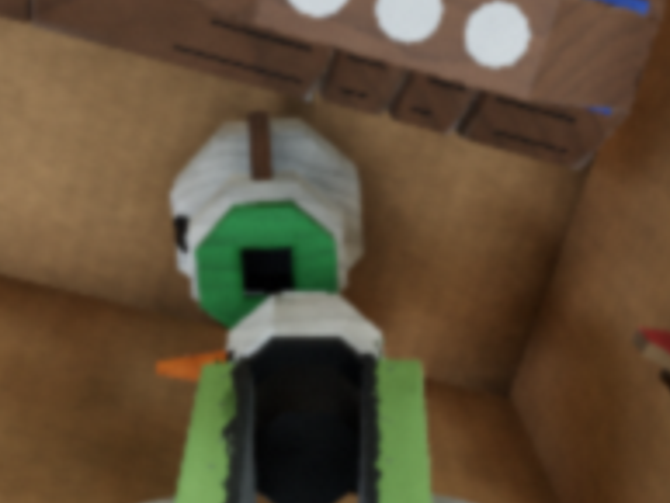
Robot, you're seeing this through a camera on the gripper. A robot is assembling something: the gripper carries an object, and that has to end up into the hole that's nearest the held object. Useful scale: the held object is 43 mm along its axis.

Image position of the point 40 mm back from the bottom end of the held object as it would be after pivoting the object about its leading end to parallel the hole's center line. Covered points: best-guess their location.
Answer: (311, 408)

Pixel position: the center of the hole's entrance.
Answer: (267, 274)

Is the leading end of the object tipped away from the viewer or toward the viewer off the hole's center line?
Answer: toward

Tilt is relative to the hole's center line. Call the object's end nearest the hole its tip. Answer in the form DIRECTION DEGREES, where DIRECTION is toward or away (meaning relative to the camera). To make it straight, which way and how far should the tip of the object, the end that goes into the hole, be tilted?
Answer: away 9

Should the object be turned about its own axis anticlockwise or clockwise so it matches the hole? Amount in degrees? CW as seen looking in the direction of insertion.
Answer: anticlockwise, 5°

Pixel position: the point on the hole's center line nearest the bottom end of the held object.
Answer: (267, 287)

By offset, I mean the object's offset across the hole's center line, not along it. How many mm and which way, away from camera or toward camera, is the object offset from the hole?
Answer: 3.3 mm away from the camera.

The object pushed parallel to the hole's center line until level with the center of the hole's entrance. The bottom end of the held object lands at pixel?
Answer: (303, 291)

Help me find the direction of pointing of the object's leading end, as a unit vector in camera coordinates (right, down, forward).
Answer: [-0.08, -0.42, 0.91]

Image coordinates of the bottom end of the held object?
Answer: (303, 304)

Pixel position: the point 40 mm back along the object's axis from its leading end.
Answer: (305, 449)

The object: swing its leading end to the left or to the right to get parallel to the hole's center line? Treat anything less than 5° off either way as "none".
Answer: none
